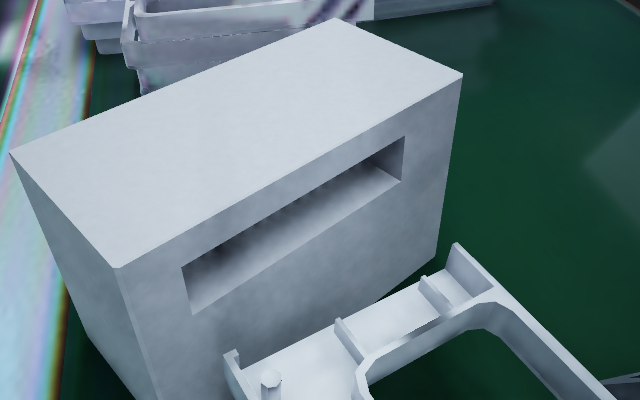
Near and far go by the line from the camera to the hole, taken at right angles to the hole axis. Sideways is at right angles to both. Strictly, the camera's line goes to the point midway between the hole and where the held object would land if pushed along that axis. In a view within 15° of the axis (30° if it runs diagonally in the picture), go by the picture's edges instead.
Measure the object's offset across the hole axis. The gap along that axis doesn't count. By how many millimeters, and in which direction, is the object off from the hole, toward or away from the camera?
7.9 mm away from the camera
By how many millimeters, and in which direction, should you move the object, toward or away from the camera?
7.9 mm toward the camera
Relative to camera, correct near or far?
Near
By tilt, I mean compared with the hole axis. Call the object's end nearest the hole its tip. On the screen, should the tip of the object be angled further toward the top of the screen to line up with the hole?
No
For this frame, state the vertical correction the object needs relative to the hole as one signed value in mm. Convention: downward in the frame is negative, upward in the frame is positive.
+10.6 mm
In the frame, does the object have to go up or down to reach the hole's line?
It has to go up in the frame.
